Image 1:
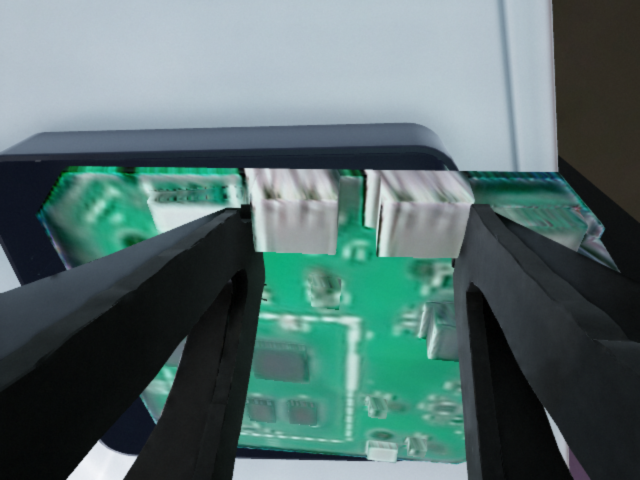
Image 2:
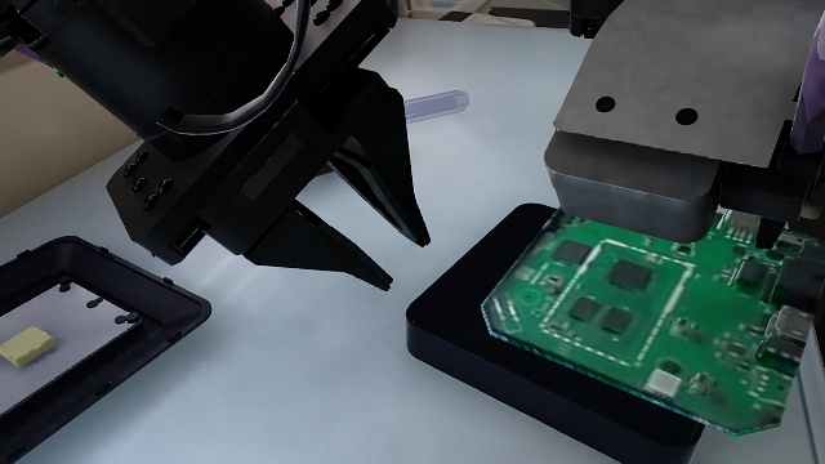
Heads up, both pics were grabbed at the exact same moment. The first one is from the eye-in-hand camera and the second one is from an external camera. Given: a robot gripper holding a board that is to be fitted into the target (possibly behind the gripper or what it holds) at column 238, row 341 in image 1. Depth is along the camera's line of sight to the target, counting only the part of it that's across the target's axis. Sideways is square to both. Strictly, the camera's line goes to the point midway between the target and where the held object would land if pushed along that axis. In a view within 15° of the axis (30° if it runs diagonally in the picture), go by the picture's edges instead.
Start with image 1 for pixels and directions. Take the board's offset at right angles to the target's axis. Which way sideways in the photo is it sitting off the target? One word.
right
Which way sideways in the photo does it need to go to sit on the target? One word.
left
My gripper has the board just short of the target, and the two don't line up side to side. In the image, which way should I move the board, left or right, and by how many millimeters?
Left, 20 mm
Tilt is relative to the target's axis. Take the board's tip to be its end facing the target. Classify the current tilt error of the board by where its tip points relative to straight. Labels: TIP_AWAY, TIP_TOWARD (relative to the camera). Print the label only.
TIP_TOWARD
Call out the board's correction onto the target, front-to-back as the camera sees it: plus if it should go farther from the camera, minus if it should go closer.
+12 mm
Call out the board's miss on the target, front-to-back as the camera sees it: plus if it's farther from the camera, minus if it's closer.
-12 mm
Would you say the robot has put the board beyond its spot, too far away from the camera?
No
